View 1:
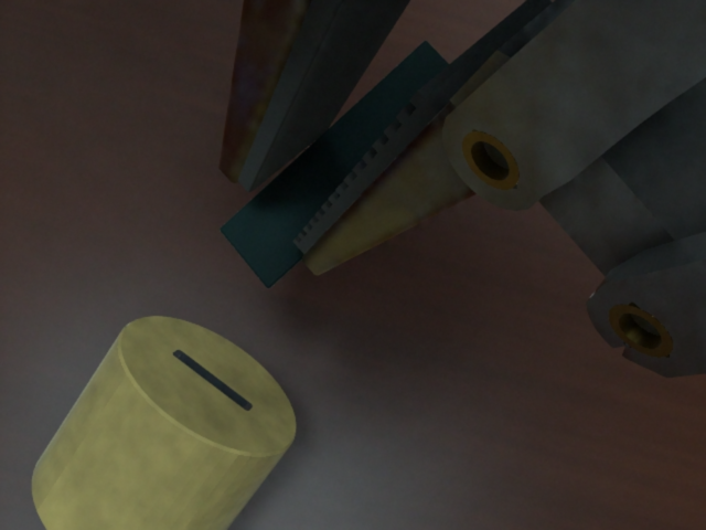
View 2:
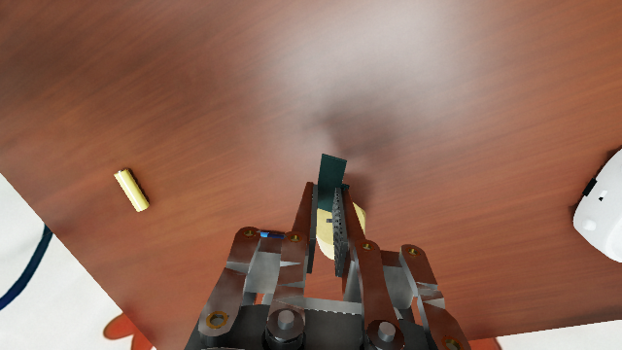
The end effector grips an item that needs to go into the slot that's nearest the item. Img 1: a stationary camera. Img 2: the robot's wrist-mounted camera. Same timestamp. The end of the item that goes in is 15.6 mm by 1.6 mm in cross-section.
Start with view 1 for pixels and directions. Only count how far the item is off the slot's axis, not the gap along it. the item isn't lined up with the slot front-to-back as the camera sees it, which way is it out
forward, toward the camera
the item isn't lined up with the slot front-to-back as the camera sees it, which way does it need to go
back, away from the camera
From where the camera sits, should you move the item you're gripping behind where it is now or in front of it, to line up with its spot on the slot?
Behind
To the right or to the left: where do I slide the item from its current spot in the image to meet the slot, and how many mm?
To the right, 8 mm
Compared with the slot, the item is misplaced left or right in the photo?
Left
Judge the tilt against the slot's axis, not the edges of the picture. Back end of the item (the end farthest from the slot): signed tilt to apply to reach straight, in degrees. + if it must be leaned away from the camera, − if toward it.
-8°
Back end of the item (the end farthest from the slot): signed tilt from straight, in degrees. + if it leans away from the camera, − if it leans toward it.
8°
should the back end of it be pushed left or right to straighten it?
left
